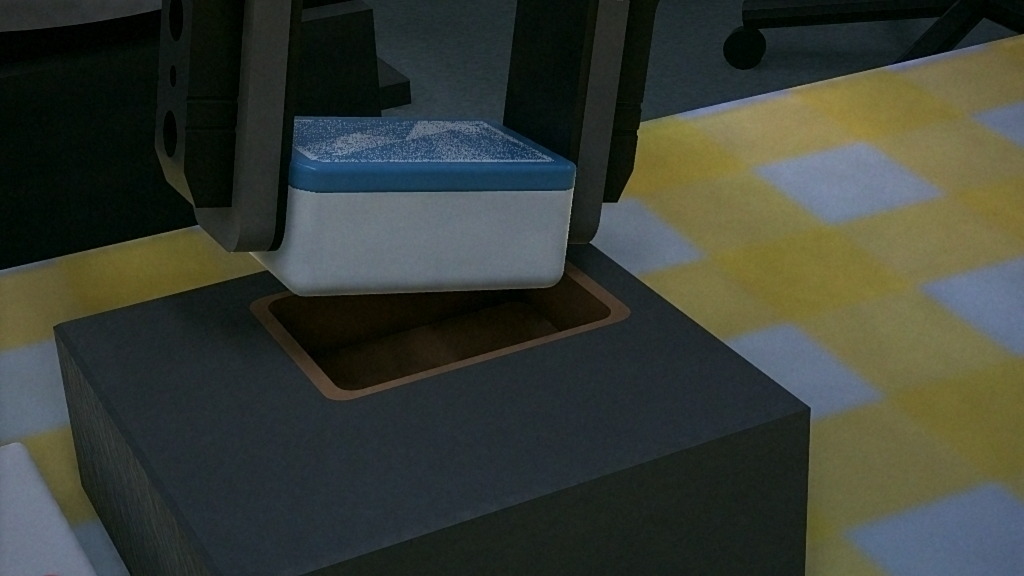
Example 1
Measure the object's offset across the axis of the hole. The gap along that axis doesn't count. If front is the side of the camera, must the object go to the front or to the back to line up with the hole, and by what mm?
To the front, 3.5 mm.

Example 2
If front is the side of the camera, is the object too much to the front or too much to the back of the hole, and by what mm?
Too much to the back, 3.5 mm.

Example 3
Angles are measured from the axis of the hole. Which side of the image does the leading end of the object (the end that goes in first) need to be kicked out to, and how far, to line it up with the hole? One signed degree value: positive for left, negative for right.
-10°

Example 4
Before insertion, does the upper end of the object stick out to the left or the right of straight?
right

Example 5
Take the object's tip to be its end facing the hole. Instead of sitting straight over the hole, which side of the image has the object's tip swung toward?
Left

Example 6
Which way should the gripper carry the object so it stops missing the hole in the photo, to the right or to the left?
It should carry it to the right.

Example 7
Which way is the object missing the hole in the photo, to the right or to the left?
It's missing it to the left.

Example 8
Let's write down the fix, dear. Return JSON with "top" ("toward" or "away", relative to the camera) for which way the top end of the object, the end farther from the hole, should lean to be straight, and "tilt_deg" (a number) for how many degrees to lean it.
{"top": "toward", "tilt_deg": 10}

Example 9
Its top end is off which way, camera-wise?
Away from the camera.
